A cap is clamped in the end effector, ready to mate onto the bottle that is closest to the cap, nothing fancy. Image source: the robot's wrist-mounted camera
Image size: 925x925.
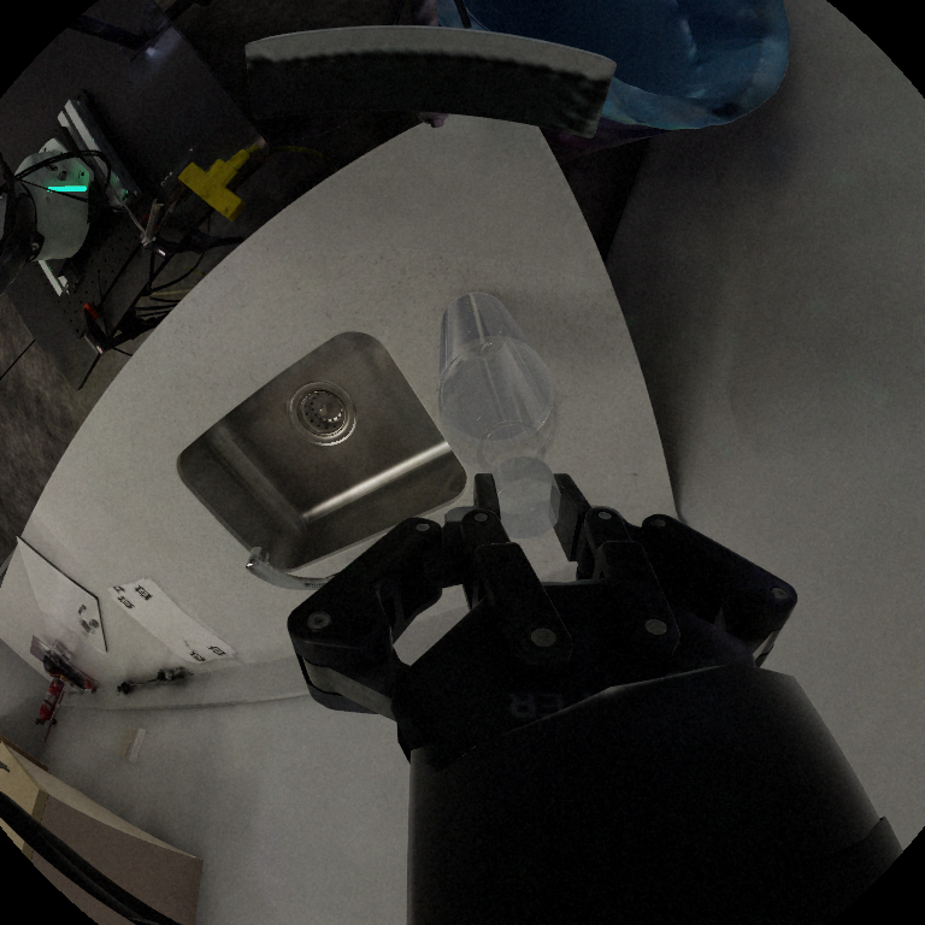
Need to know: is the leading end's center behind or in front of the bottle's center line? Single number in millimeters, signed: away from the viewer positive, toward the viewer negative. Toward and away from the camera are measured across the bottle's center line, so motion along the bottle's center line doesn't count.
3
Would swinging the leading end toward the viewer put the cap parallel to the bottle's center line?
yes
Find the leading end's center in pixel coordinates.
(520, 486)
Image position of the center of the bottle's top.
(512, 453)
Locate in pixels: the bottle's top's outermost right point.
(546, 444)
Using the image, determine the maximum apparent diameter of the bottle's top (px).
70
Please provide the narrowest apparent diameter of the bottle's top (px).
59
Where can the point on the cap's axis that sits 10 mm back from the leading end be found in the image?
(524, 500)
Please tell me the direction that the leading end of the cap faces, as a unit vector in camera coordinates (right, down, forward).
[-0.01, -0.49, 0.87]
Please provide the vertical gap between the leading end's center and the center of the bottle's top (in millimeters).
22
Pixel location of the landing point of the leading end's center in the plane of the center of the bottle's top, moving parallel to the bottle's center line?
(513, 459)
